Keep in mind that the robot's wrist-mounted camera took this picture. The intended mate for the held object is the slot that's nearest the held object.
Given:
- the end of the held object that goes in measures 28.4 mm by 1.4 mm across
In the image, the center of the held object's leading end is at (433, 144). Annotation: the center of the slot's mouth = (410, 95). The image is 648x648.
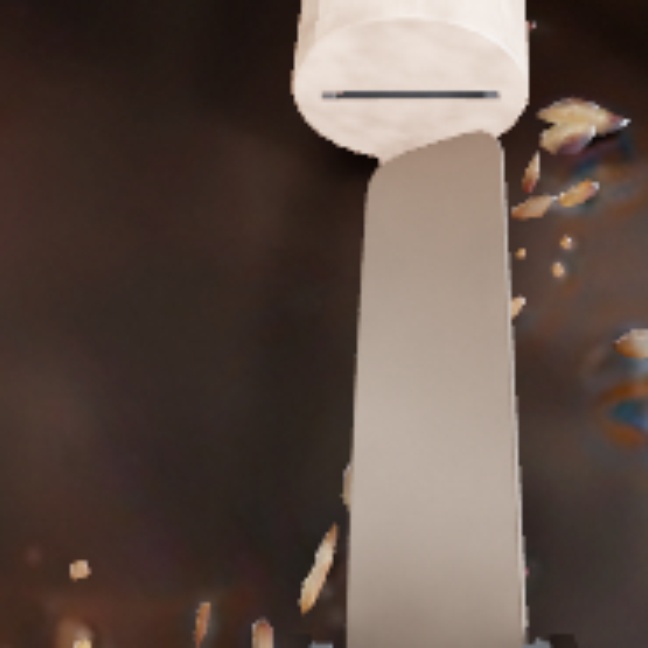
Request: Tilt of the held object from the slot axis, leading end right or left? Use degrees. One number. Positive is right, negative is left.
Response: 0

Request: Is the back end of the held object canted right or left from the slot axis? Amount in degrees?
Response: 0°

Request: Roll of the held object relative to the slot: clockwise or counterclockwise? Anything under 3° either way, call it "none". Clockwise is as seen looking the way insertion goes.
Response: counterclockwise

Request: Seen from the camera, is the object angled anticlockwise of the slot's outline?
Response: Yes

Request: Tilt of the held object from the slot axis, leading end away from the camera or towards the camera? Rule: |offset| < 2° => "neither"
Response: away

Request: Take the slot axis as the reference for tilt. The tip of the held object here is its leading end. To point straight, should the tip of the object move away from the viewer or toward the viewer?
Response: toward

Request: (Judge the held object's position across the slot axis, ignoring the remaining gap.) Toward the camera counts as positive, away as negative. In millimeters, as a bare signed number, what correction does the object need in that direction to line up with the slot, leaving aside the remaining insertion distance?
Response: 2.6
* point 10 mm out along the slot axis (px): (408, 136)
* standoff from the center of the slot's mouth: 10.0 mm
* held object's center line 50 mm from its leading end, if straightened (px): (430, 384)
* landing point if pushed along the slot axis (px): (434, 103)
